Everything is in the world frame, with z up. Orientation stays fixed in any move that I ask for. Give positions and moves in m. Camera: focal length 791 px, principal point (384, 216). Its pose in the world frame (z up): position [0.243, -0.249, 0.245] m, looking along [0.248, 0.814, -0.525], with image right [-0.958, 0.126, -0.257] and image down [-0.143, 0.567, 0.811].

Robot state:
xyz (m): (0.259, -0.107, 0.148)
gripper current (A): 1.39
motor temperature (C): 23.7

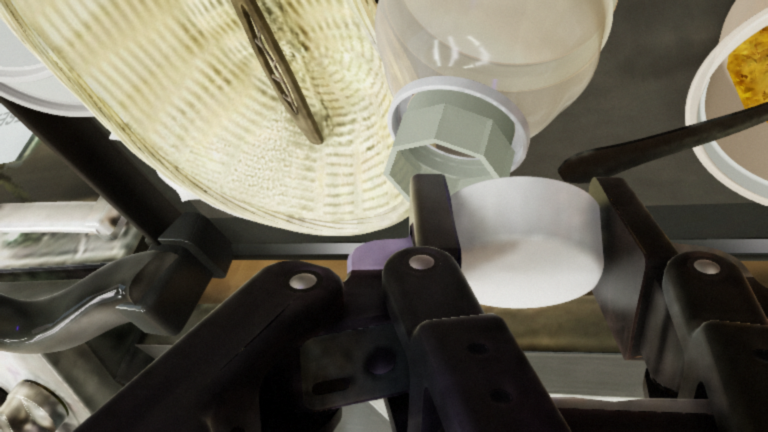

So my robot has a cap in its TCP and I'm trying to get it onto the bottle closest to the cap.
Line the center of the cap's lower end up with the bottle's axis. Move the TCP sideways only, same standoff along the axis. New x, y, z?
(0.277, -0.104, 0.148)
